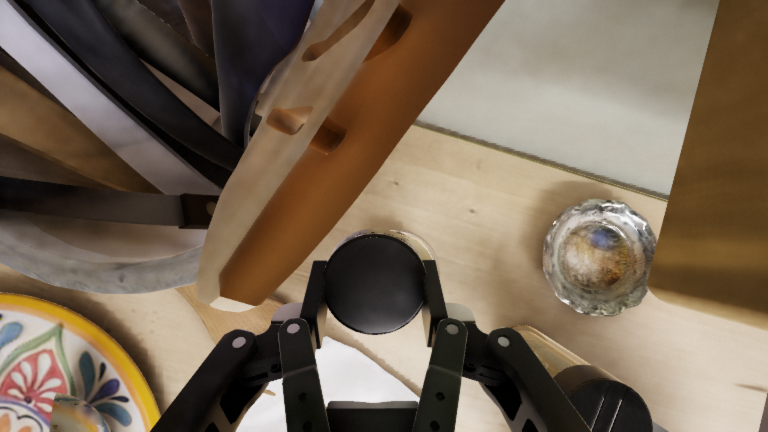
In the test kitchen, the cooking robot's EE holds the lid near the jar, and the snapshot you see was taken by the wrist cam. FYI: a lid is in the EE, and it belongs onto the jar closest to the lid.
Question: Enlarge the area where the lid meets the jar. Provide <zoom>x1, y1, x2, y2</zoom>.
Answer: <zoom>270, 190, 470, 390</zoom>
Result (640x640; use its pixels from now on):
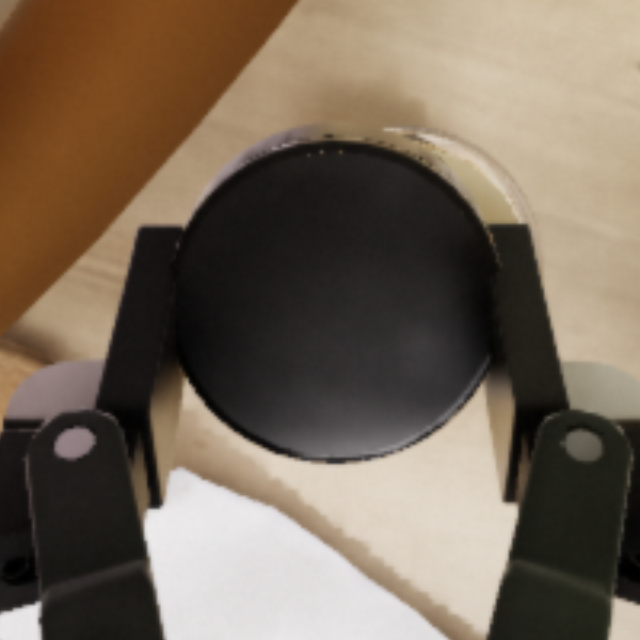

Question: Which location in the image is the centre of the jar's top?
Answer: (409, 268)

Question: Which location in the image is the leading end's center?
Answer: (336, 278)

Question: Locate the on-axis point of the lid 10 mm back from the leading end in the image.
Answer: (335, 300)

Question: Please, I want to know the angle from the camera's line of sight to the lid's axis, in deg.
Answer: 18.8 degrees

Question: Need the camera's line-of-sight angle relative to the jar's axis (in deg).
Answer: 8.7 degrees

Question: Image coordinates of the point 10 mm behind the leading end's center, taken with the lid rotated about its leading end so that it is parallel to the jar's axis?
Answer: (337, 287)

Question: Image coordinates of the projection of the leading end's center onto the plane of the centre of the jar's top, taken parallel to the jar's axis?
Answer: (336, 269)

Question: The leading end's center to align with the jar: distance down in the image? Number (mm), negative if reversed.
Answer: -0.1

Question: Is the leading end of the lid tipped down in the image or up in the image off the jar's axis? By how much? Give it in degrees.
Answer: Up, 10.6 degrees

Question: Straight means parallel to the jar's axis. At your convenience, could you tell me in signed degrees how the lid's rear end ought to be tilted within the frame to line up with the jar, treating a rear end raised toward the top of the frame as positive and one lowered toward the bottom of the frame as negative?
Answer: +10.6°
